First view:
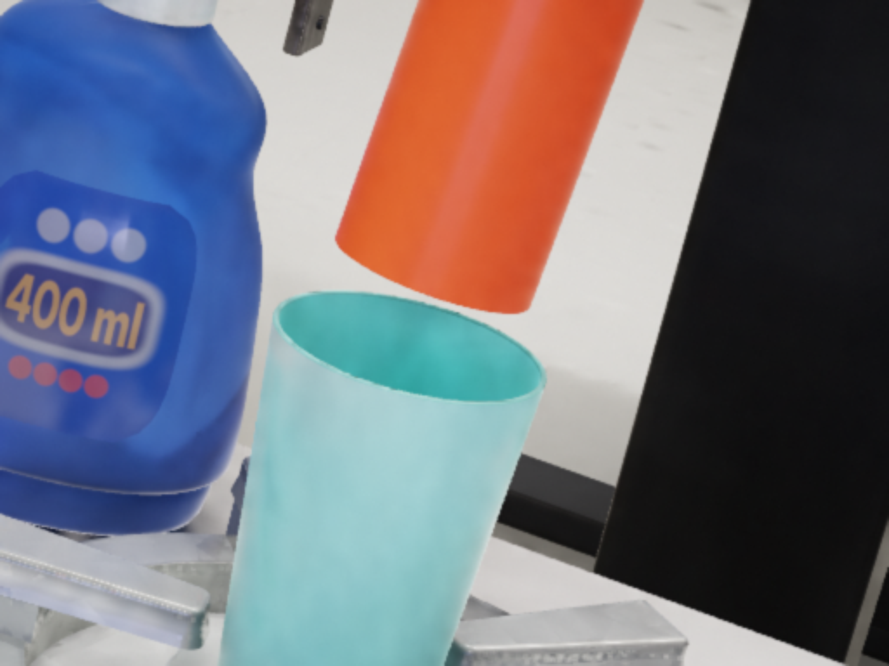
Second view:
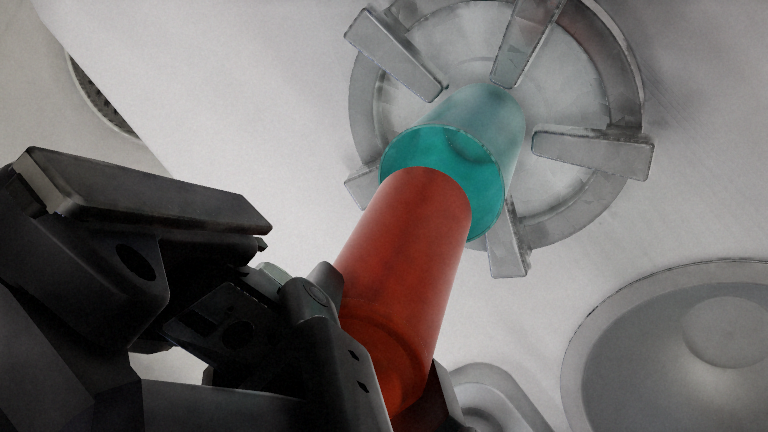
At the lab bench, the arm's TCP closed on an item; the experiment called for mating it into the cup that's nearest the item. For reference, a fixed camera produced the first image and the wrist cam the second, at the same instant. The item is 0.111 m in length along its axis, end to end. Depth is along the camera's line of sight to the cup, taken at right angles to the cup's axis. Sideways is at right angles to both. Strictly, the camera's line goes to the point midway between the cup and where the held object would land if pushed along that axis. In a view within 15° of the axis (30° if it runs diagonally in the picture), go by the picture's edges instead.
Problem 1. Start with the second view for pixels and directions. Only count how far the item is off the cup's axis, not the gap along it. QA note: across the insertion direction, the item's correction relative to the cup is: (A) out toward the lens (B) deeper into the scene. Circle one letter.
A
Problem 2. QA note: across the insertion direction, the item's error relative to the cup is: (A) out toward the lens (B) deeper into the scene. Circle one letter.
B
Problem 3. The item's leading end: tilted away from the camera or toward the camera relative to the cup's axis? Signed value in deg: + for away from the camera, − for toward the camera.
4
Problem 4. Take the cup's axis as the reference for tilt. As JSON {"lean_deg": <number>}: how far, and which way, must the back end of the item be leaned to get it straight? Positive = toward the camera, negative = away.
{"lean_deg": -4}
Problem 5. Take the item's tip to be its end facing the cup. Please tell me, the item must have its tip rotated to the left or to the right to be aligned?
To the right.
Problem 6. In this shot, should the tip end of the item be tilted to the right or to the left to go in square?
It should be tilted to the right.
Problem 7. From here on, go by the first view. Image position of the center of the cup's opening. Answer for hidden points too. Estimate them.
[410, 345]
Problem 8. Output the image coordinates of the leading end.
[432, 273]
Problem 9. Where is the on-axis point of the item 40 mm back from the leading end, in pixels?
[513, 50]
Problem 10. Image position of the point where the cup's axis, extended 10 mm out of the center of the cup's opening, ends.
[424, 291]
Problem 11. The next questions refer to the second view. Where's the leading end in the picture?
[422, 212]
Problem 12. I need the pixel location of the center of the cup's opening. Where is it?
[439, 186]
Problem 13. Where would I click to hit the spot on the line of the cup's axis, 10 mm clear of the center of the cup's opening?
[430, 198]
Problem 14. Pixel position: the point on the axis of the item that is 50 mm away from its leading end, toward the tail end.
[388, 290]
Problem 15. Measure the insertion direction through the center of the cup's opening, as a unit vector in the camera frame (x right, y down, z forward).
[0.35, -0.44, 0.82]
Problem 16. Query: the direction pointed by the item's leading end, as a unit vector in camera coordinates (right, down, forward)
[0.24, -0.45, 0.86]
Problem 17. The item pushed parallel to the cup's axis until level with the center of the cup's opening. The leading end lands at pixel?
[434, 194]
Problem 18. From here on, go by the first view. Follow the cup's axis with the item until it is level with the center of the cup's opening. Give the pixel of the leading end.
[411, 353]
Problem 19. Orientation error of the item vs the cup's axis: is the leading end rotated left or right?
Left
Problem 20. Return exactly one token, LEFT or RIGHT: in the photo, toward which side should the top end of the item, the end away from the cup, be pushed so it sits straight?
LEFT
